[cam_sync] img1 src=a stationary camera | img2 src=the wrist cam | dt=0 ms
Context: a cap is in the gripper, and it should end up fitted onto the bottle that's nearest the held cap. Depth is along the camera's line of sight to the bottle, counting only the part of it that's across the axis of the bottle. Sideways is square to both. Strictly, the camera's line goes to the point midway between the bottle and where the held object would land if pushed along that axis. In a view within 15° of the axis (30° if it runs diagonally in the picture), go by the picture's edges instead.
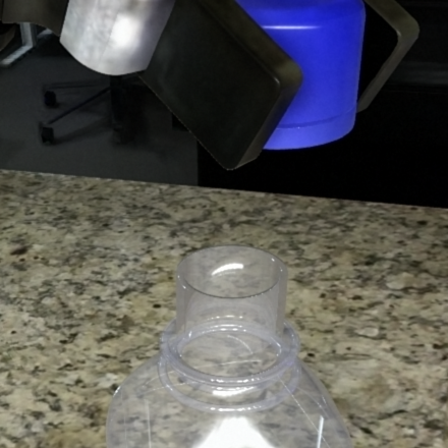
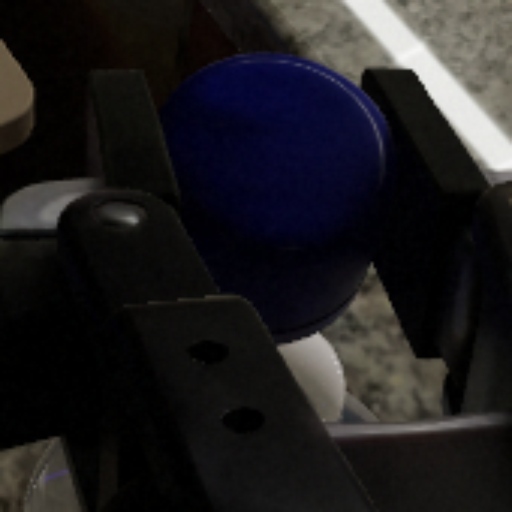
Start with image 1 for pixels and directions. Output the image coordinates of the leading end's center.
(275, 121)

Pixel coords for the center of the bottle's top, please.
(231, 271)

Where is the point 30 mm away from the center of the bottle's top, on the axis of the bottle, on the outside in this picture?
(235, 142)

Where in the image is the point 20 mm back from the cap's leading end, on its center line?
(281, 13)

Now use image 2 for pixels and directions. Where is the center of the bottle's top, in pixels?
(263, 382)

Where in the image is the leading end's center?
(253, 242)

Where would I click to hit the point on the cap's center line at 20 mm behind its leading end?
(274, 158)

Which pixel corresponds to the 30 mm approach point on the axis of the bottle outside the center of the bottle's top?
(299, 286)

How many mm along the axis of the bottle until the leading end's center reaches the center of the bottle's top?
33.5 mm

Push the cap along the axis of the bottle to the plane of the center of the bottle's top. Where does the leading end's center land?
(219, 354)

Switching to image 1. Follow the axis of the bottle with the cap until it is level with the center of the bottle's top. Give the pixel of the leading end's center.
(266, 268)

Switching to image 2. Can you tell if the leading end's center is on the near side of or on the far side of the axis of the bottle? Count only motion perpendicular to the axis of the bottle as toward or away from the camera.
Far side

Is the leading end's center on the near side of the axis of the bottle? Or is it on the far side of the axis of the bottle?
Far side
